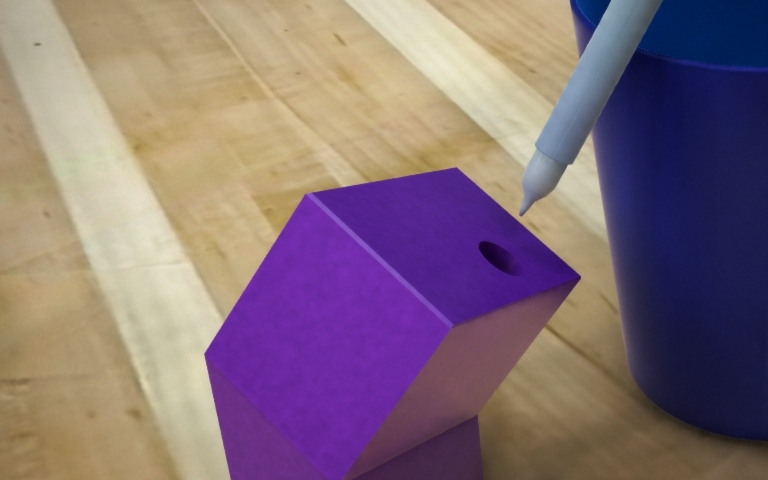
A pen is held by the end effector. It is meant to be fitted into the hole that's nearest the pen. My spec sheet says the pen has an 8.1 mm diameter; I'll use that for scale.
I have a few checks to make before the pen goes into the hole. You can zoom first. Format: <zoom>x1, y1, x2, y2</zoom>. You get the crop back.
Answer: <zoom>400, 60, 650, 310</zoom>
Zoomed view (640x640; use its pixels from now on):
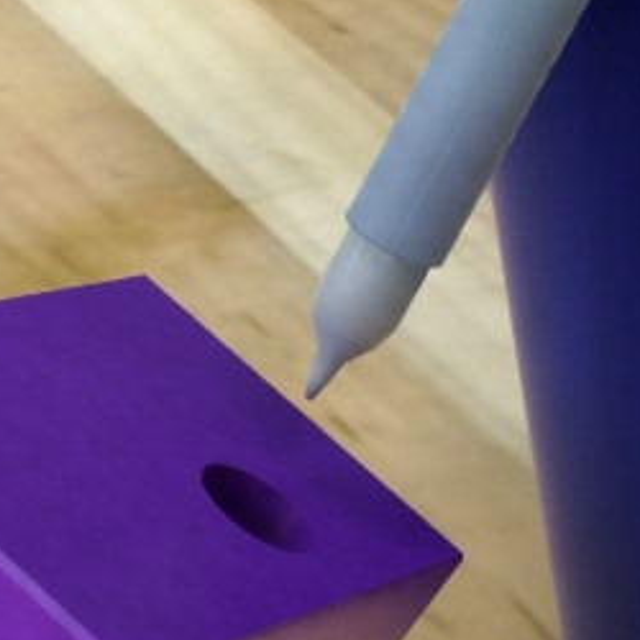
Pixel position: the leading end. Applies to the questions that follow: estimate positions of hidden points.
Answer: [308, 398]
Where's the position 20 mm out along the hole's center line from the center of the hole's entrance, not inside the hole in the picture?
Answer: [409, 299]
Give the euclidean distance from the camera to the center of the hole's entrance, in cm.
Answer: 26.9 cm
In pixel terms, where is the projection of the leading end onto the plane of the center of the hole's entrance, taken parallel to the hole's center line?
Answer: [257, 469]
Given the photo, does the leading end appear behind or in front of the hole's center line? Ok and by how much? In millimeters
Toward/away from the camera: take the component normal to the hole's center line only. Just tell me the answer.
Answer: 6 mm behind
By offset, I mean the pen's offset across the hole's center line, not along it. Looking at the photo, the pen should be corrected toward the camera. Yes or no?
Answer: Yes
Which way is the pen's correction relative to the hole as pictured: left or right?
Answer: Right
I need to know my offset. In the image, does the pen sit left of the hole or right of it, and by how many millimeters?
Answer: Left of it, 2 mm
